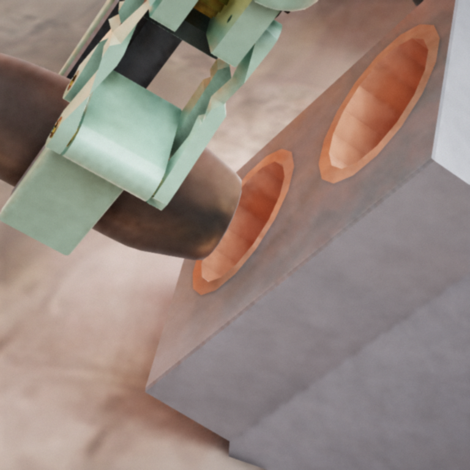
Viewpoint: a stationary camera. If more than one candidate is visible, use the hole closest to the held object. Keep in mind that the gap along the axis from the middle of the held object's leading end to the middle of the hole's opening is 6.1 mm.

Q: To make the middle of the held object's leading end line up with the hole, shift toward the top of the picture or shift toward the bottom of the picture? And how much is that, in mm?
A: 3 mm up

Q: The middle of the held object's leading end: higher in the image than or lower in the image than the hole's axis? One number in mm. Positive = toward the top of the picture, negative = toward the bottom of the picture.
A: -3

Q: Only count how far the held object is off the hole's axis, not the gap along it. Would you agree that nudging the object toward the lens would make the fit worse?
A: Yes

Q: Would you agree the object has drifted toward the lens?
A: Yes

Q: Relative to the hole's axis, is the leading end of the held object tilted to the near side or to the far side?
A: Near side

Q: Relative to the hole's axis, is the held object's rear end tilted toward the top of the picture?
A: No
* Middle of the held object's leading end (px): (223, 220)
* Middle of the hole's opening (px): (241, 221)
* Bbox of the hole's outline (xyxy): [201, 161, 284, 281]
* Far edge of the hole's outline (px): (224, 210)
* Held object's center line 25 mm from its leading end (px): (148, 184)
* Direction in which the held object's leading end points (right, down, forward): [0.88, 0.43, 0.20]
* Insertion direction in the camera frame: [0.80, 0.51, 0.30]
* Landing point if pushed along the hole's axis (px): (239, 231)
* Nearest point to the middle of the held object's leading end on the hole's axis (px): (225, 210)
